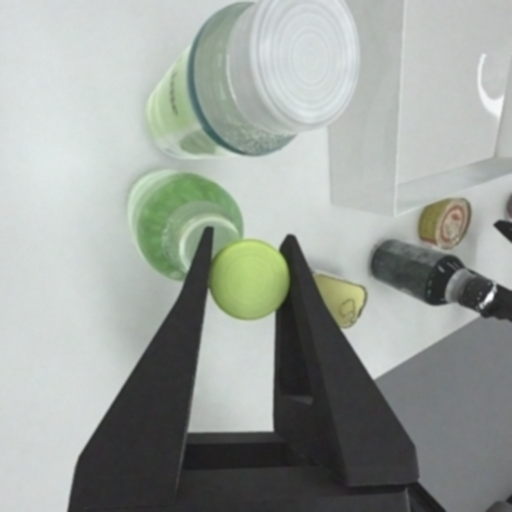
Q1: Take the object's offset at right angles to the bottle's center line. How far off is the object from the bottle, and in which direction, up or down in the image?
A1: 4.3 mm down
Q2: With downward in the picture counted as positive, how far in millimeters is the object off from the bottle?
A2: +4.3 mm
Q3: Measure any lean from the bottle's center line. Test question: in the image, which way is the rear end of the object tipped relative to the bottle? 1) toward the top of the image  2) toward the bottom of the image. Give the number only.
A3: 1
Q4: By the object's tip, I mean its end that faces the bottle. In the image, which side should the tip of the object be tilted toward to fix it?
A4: Left
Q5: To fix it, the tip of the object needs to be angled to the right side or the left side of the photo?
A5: It needs to be angled to the left side.
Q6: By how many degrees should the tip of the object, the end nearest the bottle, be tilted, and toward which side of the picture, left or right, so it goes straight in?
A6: 17° to the left
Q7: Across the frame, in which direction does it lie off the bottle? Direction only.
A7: right
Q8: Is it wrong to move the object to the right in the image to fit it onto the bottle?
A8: Yes
